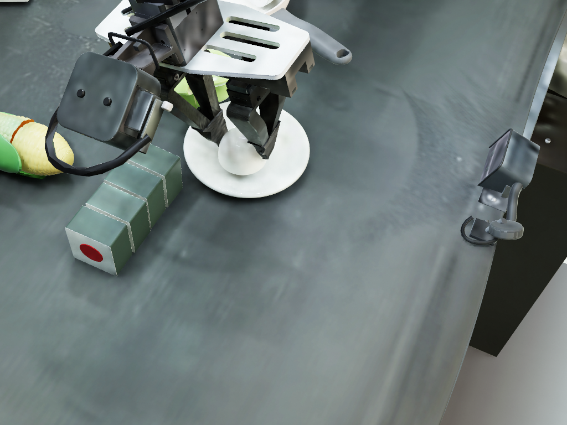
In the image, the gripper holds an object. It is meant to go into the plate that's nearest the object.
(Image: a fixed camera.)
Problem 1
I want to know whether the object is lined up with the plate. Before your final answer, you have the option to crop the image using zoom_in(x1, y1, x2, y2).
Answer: zoom_in(140, 60, 370, 290)
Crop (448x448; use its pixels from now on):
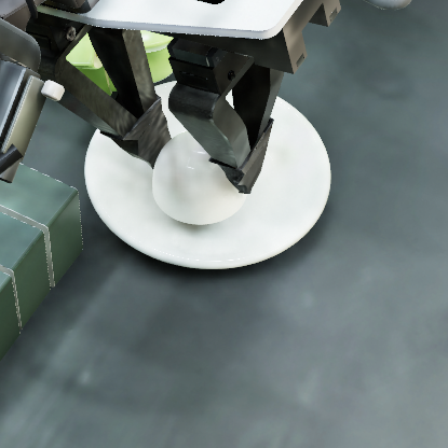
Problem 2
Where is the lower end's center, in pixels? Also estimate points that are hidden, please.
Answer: [200, 189]
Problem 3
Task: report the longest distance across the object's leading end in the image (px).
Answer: 95
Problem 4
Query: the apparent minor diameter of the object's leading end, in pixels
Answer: 71
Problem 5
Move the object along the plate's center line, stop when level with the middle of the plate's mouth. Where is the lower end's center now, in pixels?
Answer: [200, 191]
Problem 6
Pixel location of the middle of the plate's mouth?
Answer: [209, 167]
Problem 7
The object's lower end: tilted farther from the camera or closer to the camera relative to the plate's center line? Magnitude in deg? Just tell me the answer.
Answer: 1° closer
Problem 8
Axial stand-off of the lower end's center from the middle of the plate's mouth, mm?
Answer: 1.5 mm
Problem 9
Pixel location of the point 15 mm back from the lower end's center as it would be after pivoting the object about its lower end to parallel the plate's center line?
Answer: [200, 164]
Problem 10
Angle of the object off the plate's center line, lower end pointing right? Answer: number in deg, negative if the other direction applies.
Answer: 1
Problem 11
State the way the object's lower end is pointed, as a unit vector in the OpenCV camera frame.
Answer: [-0.04, 0.60, 0.80]
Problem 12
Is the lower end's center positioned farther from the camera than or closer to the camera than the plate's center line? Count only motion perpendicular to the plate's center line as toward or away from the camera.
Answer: closer
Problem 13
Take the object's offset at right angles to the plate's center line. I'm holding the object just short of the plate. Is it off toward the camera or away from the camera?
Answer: It's off toward the camera.
